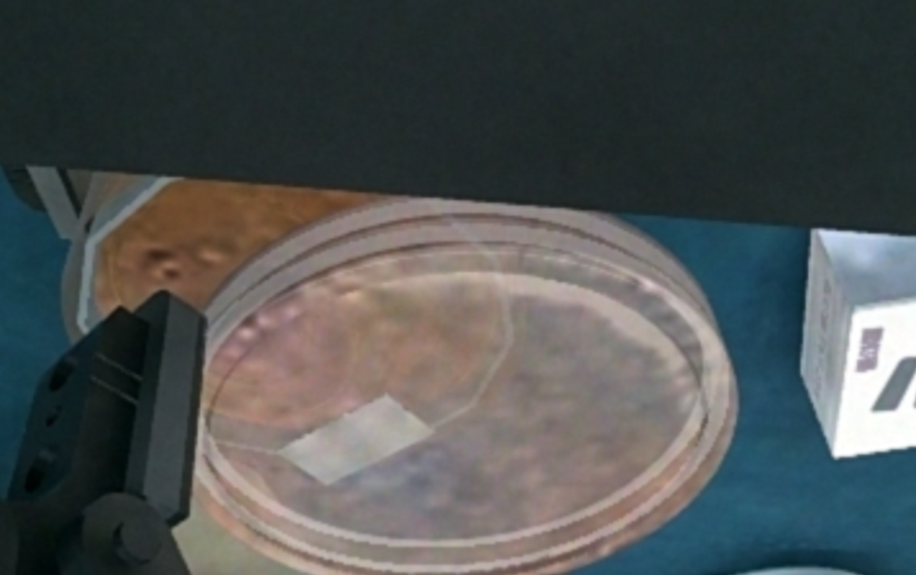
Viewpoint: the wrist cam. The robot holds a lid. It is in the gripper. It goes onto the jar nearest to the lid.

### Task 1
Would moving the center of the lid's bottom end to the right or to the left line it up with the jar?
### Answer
Left
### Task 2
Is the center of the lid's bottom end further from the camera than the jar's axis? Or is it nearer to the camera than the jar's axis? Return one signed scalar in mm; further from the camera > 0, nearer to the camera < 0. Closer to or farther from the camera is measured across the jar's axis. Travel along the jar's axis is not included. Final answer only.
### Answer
-7
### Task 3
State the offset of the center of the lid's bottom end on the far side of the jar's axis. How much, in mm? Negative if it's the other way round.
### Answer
-7
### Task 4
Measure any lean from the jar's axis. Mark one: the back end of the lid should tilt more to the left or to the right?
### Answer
left
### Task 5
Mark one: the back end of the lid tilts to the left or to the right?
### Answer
right
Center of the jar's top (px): (299, 332)
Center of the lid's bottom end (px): (451, 400)
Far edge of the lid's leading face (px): (433, 541)
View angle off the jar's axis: 47 deg
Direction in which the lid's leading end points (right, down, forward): [-0.05, -0.73, 0.68]
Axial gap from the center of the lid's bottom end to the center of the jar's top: 21 mm
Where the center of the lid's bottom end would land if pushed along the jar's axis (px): (447, 310)
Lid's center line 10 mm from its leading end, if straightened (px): (453, 449)
